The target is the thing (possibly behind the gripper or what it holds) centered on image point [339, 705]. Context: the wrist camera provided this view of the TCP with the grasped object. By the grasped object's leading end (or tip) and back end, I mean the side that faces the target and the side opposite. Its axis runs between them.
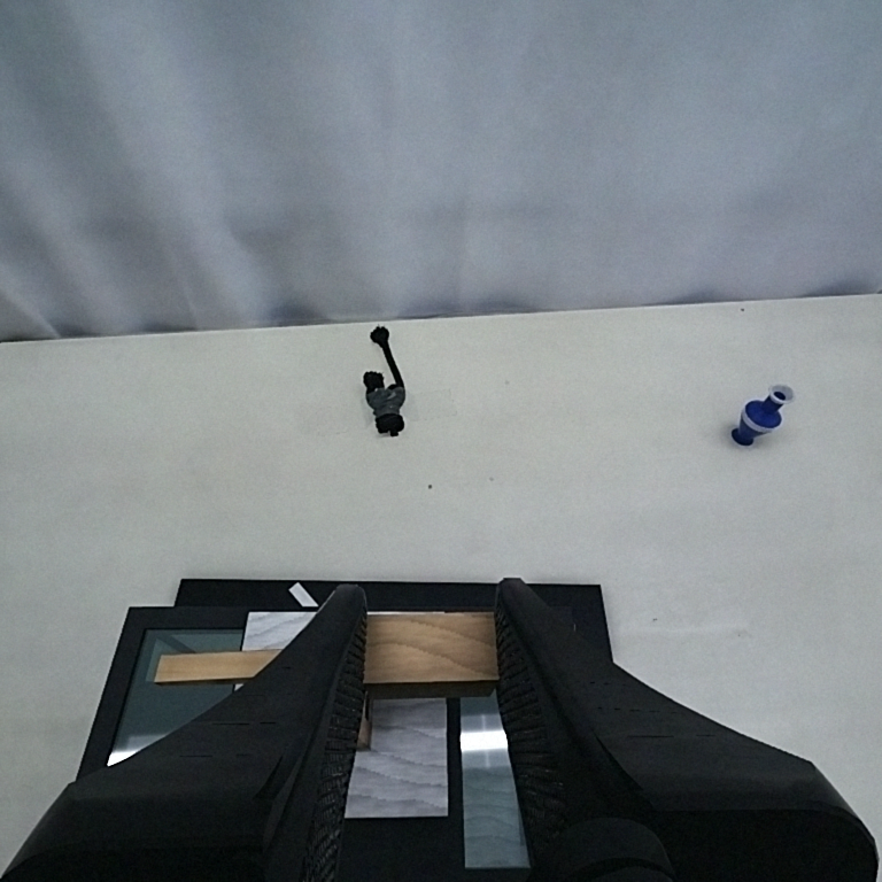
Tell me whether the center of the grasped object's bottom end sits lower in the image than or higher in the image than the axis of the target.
Higher
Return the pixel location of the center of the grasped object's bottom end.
[328, 668]
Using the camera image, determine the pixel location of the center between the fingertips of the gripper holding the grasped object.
[430, 620]
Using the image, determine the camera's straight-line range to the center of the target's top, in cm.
16.9 cm
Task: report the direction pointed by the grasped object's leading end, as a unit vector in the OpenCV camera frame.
[-0.03, 0.58, 0.82]
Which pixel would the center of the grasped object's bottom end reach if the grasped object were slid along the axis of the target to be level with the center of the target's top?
[343, 690]
